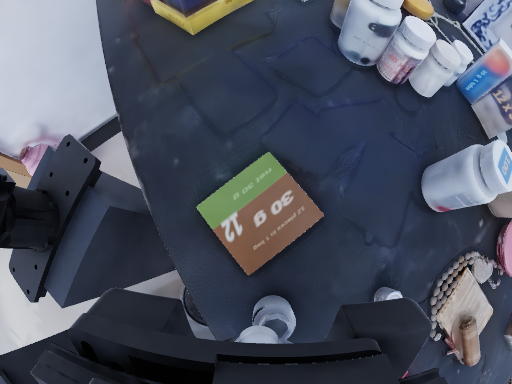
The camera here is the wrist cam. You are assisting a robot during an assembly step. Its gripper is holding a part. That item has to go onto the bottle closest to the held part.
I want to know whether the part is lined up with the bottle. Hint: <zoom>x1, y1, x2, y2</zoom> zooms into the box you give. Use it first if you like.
<zoom>190, 254, 320, 384</zoom>
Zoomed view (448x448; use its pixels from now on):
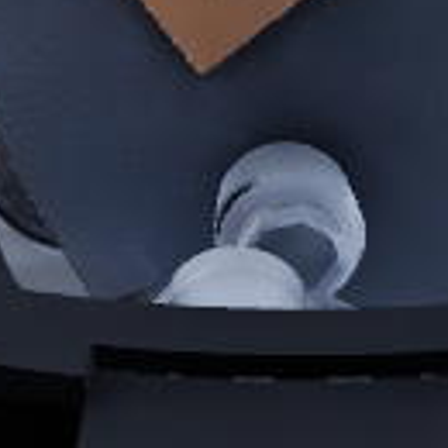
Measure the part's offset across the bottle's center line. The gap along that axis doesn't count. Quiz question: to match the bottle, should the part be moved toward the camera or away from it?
Toward it
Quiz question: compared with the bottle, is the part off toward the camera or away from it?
Away from it
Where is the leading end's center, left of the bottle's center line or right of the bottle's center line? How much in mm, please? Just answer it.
12 mm left
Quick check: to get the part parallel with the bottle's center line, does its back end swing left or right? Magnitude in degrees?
1.6° right
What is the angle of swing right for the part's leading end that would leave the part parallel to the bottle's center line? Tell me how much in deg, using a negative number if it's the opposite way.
-1.6
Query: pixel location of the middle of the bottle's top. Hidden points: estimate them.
(293, 265)
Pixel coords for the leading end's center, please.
(236, 303)
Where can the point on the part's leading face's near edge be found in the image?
(230, 243)
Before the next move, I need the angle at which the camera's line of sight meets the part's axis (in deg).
29.6
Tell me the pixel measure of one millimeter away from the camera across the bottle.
4.5
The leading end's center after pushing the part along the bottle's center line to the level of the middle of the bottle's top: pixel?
(236, 297)
